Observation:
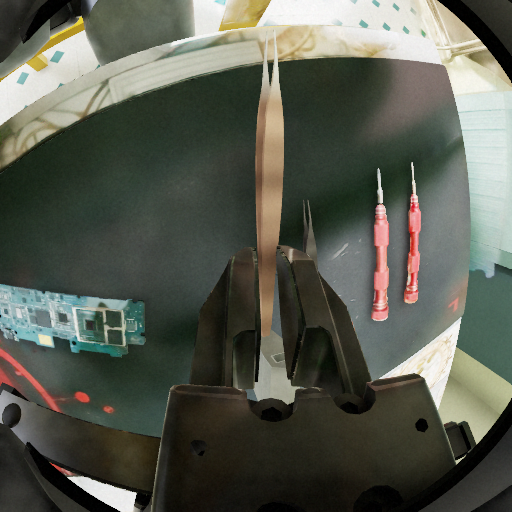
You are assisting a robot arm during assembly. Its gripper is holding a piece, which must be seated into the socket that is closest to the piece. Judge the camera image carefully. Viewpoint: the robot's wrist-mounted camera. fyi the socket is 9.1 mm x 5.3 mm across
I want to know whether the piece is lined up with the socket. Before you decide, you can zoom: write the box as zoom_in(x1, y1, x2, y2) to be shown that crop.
zoom_in(220, 280, 330, 390)
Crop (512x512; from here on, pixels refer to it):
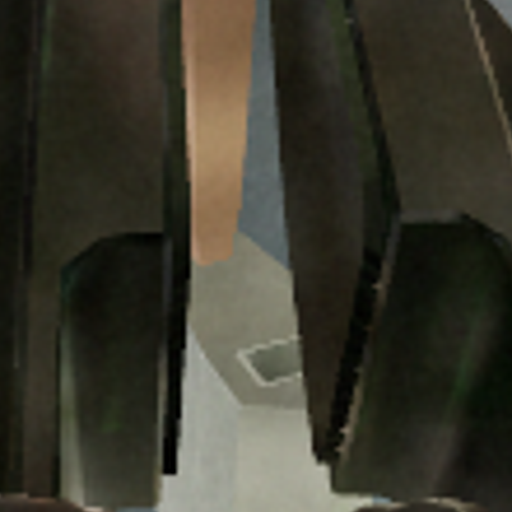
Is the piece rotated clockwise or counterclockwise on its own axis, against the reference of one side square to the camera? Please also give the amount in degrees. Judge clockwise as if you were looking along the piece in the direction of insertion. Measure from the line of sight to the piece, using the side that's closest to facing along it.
Counterclockwise, 32 degrees
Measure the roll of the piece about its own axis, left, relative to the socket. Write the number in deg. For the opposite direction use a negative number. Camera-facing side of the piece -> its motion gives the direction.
-7
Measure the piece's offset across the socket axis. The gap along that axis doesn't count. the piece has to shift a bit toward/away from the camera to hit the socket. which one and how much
toward, 4.1 mm
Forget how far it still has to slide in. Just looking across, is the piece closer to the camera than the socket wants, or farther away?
farther away
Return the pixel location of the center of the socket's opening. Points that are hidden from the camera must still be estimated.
[294, 356]
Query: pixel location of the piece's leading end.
[209, 257]
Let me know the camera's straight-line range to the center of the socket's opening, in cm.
12.6 cm
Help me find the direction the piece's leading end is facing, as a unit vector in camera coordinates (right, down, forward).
[-0.01, 0.97, 0.26]
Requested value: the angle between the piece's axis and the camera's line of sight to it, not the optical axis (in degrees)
58 degrees
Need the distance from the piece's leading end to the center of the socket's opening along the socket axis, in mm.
9.2 mm
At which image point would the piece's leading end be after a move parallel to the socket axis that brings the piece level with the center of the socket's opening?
[207, 329]
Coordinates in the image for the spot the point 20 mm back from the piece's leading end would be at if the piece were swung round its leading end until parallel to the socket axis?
[213, 78]
